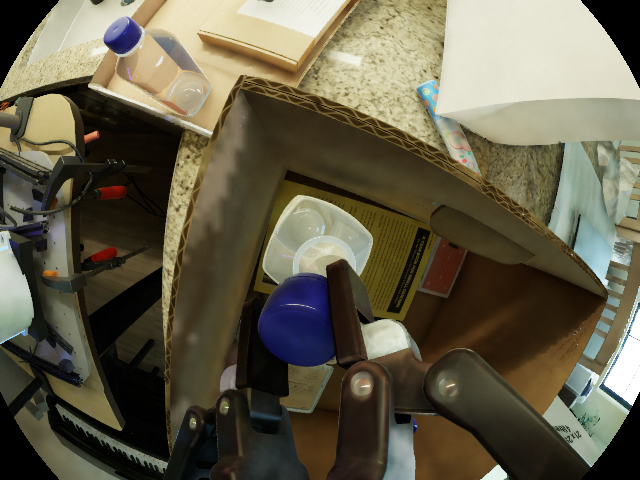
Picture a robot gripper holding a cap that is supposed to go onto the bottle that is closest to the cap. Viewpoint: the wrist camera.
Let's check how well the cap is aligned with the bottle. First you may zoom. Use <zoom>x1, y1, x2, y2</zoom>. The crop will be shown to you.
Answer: <zoom>210, 210, 390, 390</zoom>
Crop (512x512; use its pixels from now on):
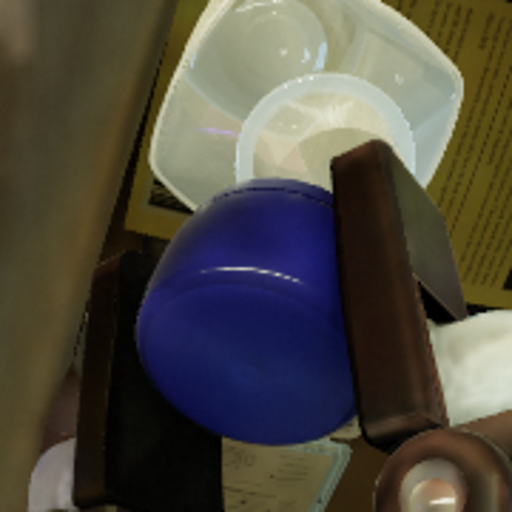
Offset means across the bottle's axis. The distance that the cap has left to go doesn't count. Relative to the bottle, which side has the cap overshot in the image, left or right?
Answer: Left
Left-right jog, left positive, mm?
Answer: -11.3 mm
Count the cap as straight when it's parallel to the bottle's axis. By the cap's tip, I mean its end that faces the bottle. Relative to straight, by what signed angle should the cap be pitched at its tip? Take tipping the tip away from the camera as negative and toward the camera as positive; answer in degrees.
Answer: -4°
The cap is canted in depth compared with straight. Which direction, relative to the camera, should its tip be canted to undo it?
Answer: Away from the camera
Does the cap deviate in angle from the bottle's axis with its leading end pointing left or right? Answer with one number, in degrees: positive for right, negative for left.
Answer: 17
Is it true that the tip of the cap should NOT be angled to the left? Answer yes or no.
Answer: no
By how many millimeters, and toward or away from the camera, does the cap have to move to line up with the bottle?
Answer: 2.9 mm toward the camera.
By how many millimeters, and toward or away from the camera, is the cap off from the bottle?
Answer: 2.9 mm away from the camera.
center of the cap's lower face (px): (284, 268)
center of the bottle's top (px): (342, 198)
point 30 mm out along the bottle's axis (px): (382, 286)
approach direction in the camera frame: [-0.12, -0.19, 0.98]
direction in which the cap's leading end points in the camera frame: [0.15, -0.32, 0.93]
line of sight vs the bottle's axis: 22°
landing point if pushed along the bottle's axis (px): (278, 235)
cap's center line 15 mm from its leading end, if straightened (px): (293, 321)
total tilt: 17°
